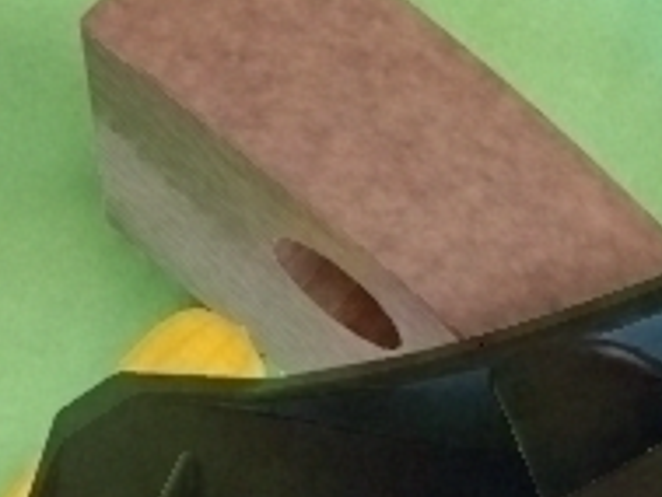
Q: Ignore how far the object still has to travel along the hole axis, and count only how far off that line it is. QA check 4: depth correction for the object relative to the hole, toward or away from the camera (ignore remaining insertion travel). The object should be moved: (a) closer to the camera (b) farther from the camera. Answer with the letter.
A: a
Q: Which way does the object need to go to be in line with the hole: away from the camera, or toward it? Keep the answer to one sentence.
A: It needs to go toward the camera.
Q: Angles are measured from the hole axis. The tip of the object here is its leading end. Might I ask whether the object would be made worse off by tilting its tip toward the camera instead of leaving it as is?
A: Yes
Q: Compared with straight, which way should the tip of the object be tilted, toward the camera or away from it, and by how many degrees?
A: Away from the camera, 4°
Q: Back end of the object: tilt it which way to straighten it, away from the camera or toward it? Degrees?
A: Toward the camera, 4°
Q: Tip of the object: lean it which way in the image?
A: Left
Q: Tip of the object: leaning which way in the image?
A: Right
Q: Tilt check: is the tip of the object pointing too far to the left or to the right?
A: right
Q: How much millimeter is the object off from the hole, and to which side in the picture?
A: 6.7 mm to the left
